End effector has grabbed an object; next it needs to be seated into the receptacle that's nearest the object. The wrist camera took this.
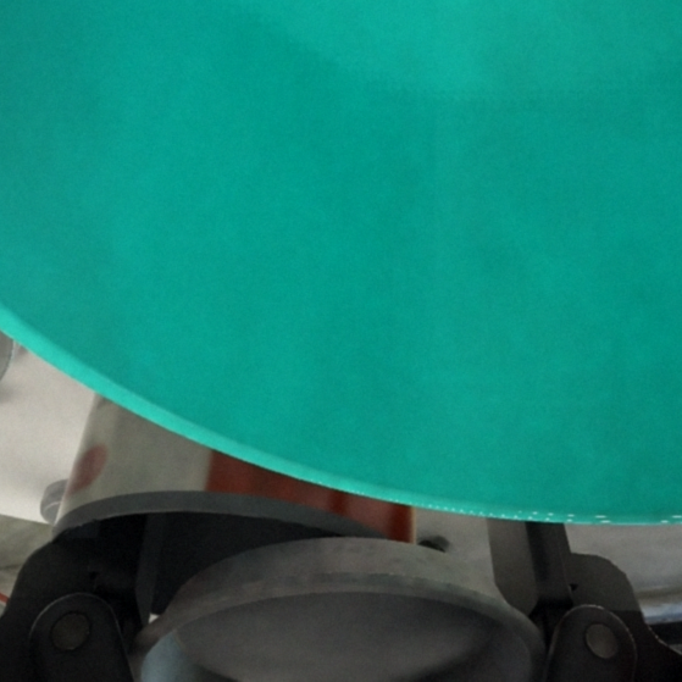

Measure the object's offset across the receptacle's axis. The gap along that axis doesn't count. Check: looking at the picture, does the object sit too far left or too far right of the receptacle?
Too far right
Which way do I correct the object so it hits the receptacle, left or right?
left
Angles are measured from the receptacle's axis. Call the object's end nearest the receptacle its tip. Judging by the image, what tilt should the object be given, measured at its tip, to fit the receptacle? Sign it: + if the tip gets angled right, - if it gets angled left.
4°
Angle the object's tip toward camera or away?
toward
